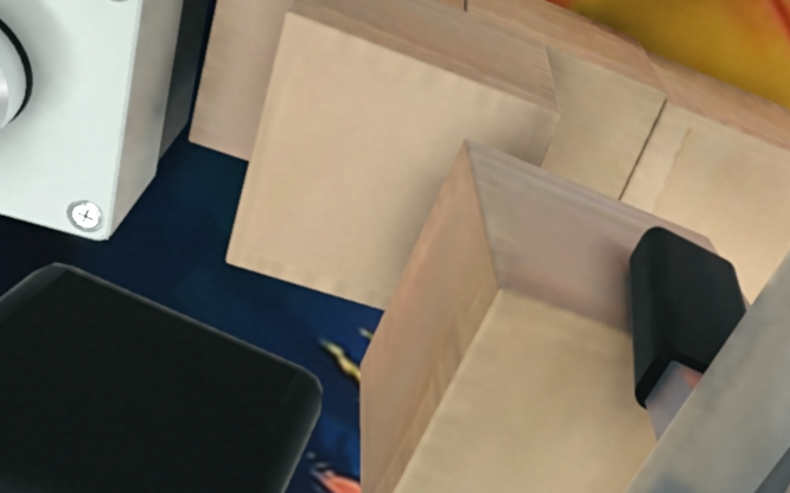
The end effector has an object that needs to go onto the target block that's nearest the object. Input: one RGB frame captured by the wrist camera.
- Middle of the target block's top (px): (566, 166)
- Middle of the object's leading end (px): (532, 301)
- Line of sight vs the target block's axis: 22 deg
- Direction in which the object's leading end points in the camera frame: [-0.17, -0.58, 0.79]
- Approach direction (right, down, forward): [-0.08, -0.55, 0.83]

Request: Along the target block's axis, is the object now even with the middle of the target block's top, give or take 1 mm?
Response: No
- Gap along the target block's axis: 71.7 mm
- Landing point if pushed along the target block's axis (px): (518, 178)

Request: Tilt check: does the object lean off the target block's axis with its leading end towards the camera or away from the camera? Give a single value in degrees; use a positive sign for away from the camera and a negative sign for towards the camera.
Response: -3

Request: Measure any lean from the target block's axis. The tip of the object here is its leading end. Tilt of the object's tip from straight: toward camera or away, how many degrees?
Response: Toward, 3°

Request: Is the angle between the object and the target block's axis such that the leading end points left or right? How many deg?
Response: 5 deg left

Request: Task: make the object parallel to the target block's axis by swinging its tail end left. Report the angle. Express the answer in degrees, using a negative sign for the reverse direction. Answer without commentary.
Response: 5

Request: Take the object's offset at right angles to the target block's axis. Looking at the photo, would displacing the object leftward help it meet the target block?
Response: No

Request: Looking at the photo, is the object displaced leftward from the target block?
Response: Yes

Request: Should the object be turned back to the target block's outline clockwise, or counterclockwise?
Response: counterclockwise

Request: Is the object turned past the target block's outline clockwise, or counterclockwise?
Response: clockwise

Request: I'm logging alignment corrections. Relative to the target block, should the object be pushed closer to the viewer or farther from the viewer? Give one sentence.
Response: It should be pushed closer to the viewer.

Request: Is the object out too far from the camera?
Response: Yes
